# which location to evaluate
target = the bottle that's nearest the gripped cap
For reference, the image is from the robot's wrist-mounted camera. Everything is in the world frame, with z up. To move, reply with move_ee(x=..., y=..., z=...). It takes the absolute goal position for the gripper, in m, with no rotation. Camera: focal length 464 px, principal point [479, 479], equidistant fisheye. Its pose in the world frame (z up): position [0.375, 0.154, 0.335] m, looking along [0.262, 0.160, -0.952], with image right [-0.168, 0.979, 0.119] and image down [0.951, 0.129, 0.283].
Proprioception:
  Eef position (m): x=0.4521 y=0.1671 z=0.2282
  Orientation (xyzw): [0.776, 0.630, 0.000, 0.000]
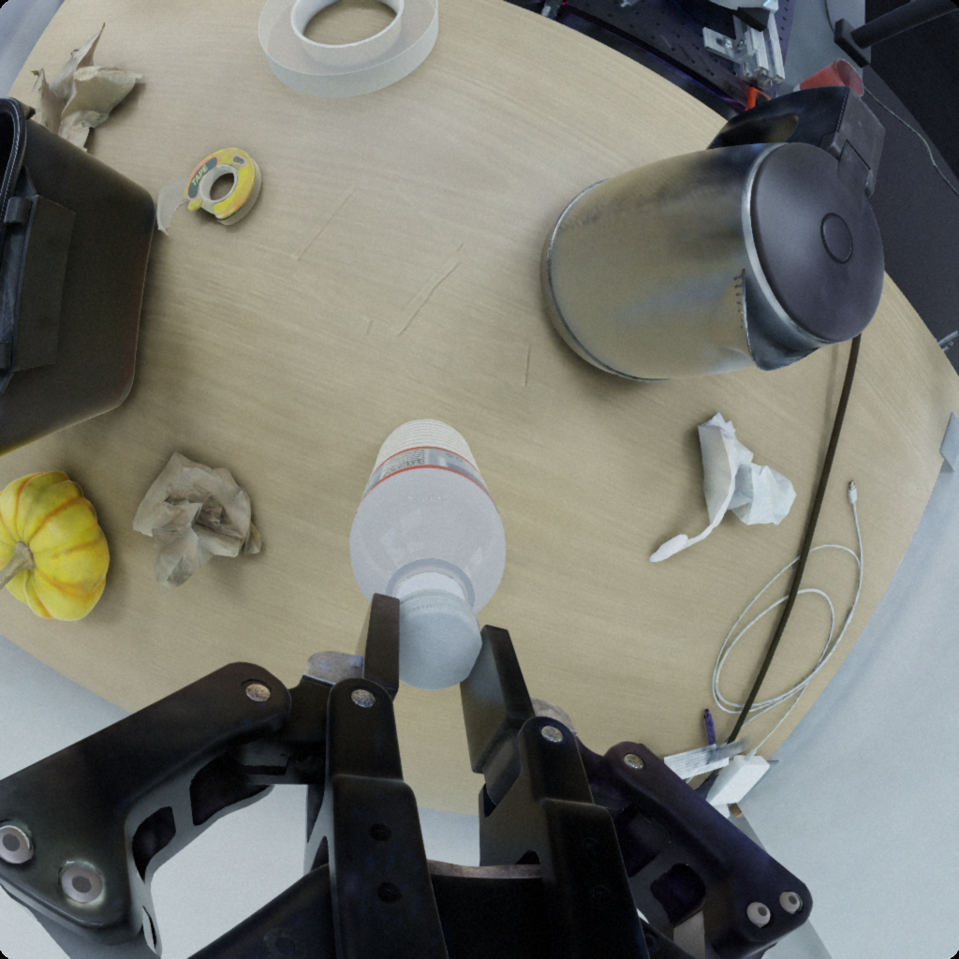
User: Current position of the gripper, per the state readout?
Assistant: x=0.4521 y=0.1671 z=0.2282
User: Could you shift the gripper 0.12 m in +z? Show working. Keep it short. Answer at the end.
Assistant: Now at x=0.4521 y=0.1671 z=0.2282
Move by x=0.0000 y=0.0000 z=0.1200
x: 0.4521 + 0.0000 = 0.4521
y: 0.1671 + 0.0000 = 0.1671
z: 0.2282 + 0.1200 = 0.3482
Final answer: move_ee(x=0.4521, y=0.1671, z=0.3482)
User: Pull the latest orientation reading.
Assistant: [0.776, 0.630, 0.000, 0.000]
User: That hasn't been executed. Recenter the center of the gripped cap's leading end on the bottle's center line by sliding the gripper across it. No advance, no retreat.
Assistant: move_ee(x=0.4522, y=0.1674, z=0.2282)
